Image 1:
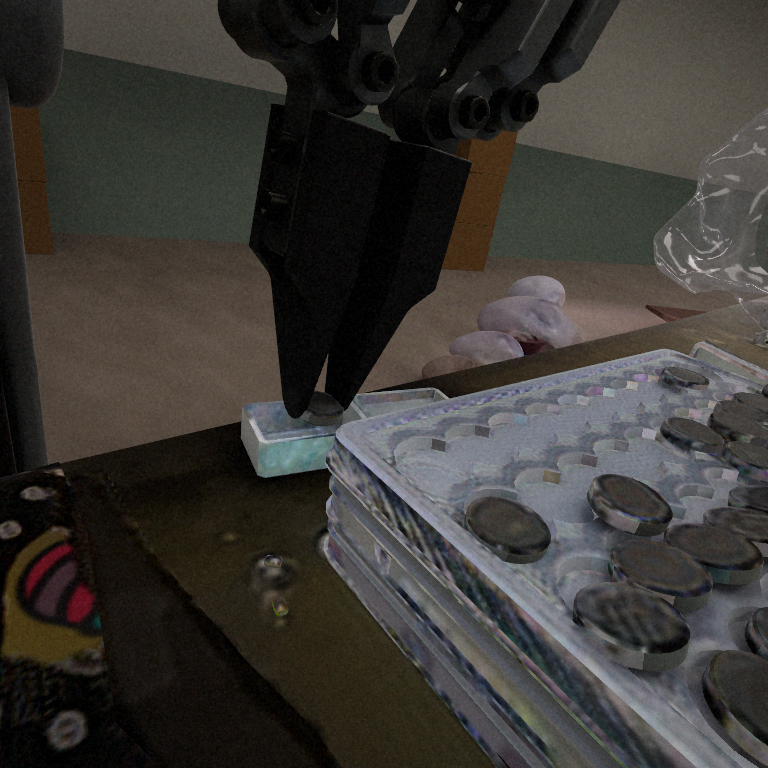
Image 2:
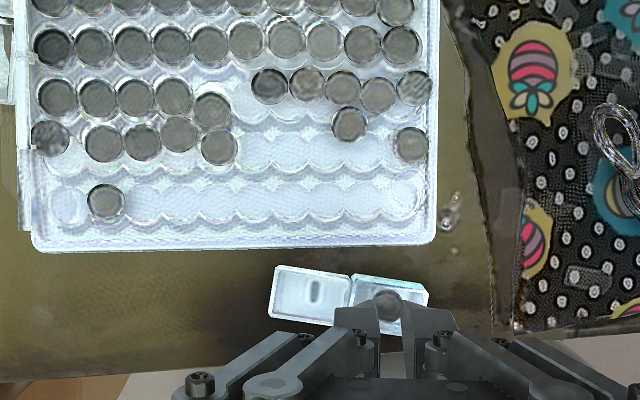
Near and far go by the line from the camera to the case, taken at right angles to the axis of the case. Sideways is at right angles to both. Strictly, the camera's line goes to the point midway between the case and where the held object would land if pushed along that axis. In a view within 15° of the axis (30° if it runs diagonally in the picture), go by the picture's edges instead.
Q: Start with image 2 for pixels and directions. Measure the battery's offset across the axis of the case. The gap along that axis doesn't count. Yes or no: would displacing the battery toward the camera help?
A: No
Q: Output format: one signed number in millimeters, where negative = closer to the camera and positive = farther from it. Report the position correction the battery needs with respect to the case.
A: 2
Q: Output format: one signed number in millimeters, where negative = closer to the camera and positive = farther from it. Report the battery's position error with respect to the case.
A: -2
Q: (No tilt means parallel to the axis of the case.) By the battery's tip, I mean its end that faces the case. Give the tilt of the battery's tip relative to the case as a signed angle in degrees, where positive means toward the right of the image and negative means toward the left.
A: +2.9°
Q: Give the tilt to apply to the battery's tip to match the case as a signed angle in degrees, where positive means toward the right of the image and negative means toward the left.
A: -2.9°
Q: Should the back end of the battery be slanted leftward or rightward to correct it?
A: It should be slanted rightward.
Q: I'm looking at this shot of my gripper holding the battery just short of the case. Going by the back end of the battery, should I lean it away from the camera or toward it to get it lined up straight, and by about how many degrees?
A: Away from the camera, 8.0°
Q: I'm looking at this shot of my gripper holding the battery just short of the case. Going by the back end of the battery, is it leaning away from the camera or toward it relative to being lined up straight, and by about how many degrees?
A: Toward the camera, 8.0°
